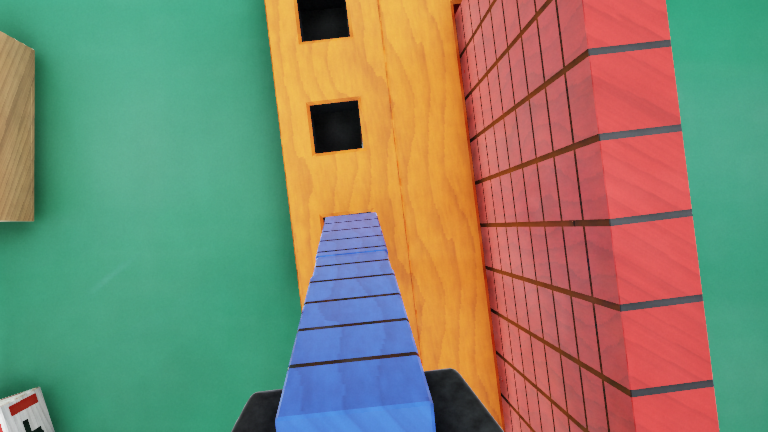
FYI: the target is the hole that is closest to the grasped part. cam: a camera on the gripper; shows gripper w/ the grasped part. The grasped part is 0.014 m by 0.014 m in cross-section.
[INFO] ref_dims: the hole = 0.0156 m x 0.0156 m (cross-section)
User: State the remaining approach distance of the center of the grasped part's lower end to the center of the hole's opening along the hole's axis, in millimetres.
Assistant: Hard to tell when looking along the axis: about 17 to 42 mm. A look from the side would settle it.
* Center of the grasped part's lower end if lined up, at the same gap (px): (349, 240)

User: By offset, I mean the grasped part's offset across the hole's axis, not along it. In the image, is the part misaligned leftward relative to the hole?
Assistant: No
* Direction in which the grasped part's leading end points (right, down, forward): [-0.05, -0.12, 0.99]

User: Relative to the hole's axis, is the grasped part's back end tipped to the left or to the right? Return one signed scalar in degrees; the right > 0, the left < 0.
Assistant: 0

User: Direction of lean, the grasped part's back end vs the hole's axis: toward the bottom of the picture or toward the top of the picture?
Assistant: Down

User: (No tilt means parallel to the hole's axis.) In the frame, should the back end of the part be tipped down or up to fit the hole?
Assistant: up
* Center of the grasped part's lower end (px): (353, 239)
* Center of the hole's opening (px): (350, 238)
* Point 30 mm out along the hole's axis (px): (349, 240)
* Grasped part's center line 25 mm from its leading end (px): (353, 255)
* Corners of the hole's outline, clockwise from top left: (321, 216), (372, 210), (378, 261), (327, 267)
